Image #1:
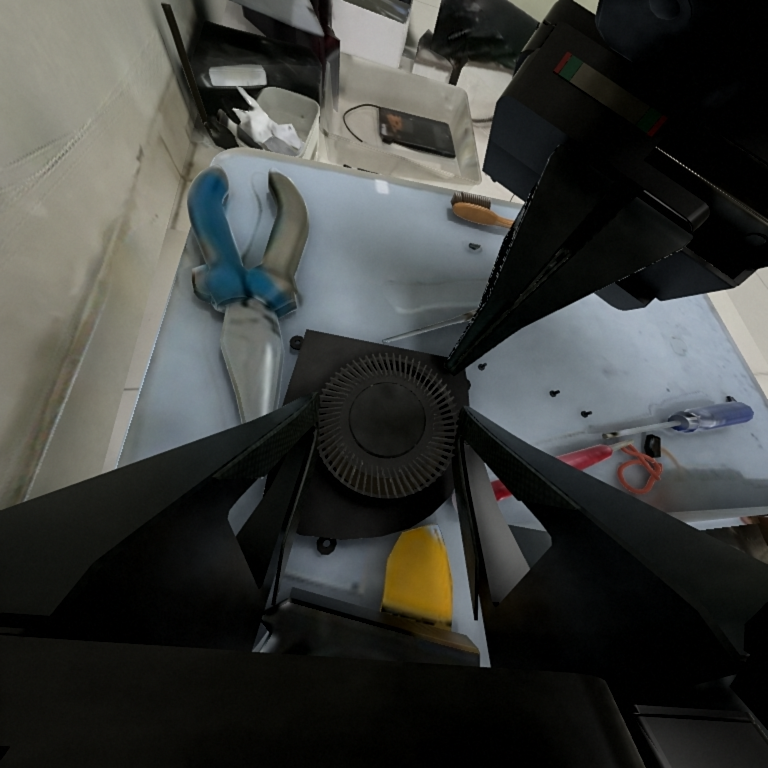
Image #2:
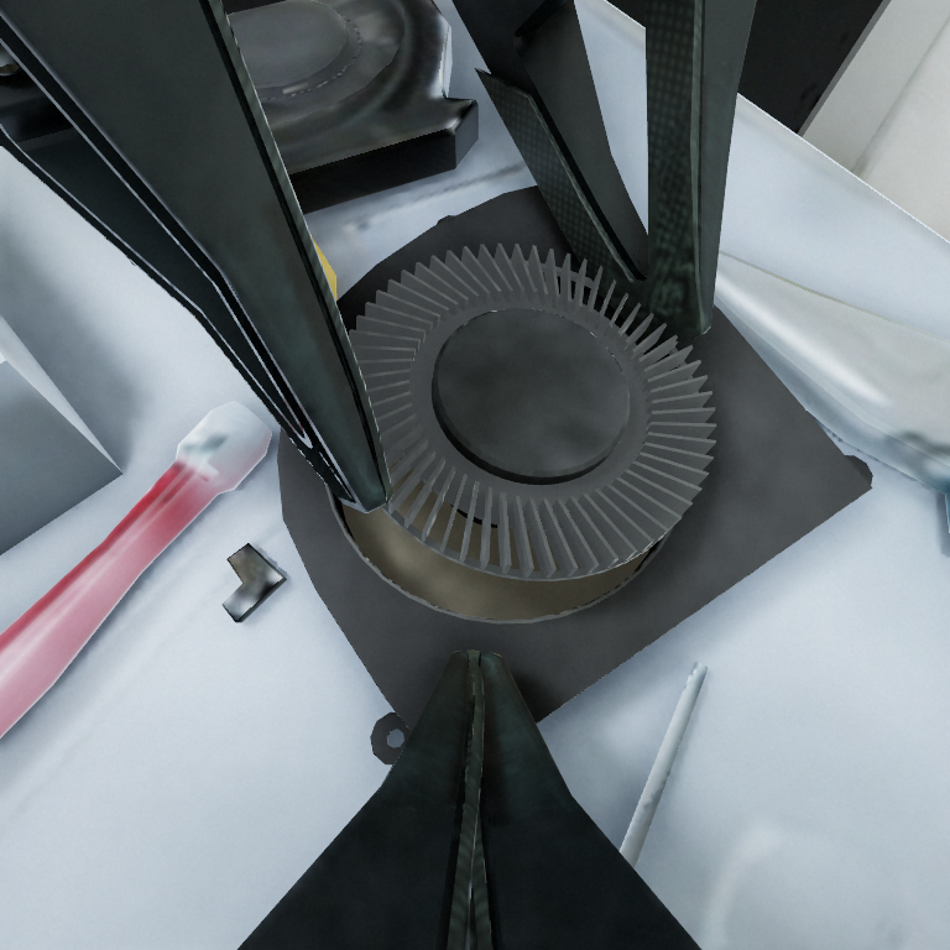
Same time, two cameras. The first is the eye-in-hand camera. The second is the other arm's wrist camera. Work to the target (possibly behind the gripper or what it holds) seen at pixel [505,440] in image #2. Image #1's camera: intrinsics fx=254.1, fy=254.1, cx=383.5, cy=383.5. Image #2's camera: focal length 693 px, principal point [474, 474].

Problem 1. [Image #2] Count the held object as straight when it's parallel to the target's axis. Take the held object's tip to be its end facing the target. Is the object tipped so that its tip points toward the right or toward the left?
Its tip points toward the left.

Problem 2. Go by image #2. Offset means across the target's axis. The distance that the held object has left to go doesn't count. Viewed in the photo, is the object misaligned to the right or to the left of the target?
Right

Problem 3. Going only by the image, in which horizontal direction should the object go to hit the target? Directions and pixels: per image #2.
Leftward

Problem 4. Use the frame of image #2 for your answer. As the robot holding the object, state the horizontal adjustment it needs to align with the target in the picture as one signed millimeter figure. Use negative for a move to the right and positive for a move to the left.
+2.8 mm

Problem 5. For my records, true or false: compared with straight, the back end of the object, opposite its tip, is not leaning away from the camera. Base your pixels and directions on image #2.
False

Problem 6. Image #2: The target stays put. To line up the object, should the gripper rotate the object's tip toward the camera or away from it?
Rotate the tip 5° away from the camera.

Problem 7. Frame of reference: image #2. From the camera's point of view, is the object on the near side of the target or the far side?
The far side.

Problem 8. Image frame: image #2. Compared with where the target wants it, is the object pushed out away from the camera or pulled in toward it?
Pushed out
